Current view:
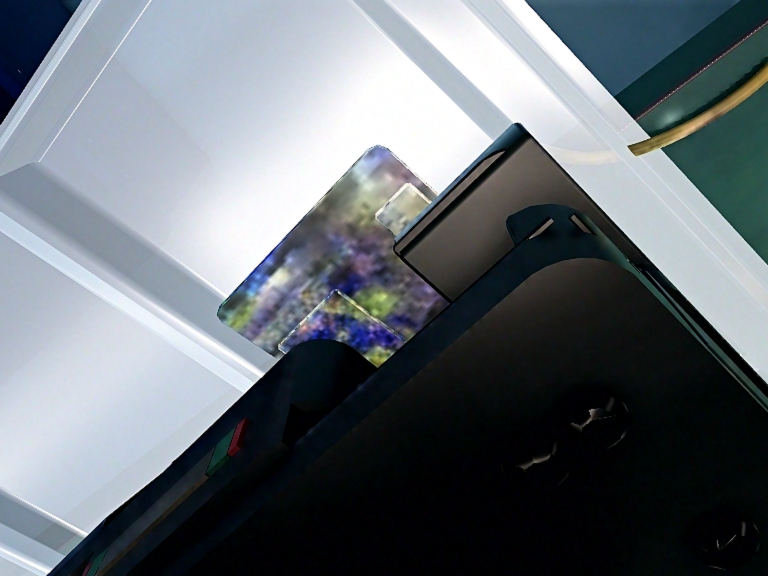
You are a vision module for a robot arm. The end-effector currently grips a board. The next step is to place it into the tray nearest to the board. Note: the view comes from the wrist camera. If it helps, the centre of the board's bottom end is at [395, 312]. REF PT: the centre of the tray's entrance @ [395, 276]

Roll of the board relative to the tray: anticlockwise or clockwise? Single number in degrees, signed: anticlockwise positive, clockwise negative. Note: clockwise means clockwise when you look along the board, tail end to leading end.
-1
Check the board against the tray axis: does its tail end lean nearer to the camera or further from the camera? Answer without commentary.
further
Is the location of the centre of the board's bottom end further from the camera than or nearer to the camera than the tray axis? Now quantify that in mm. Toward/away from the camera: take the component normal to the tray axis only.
further, 7.7 mm
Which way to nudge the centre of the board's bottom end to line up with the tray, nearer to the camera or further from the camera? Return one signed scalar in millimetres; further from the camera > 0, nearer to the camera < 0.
-7.7
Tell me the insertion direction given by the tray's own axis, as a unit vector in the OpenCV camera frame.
[-0.04, -0.44, 0.90]
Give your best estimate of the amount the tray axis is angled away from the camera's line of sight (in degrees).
25 deg
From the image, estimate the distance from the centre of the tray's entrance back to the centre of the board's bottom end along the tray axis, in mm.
4.5 mm
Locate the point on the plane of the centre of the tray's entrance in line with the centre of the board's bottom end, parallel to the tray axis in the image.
[394, 304]
